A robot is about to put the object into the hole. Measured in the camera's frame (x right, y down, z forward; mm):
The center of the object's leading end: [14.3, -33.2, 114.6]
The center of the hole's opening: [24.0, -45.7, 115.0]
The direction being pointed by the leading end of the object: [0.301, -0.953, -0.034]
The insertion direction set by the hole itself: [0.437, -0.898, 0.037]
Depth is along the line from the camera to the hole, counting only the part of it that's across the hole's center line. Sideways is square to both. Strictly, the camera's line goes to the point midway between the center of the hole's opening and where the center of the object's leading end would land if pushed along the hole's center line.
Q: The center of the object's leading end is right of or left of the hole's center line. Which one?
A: Left

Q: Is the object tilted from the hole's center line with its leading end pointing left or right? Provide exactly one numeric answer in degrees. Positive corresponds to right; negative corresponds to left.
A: -8.5

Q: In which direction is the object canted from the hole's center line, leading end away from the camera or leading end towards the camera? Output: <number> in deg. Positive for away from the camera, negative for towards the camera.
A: -4.1
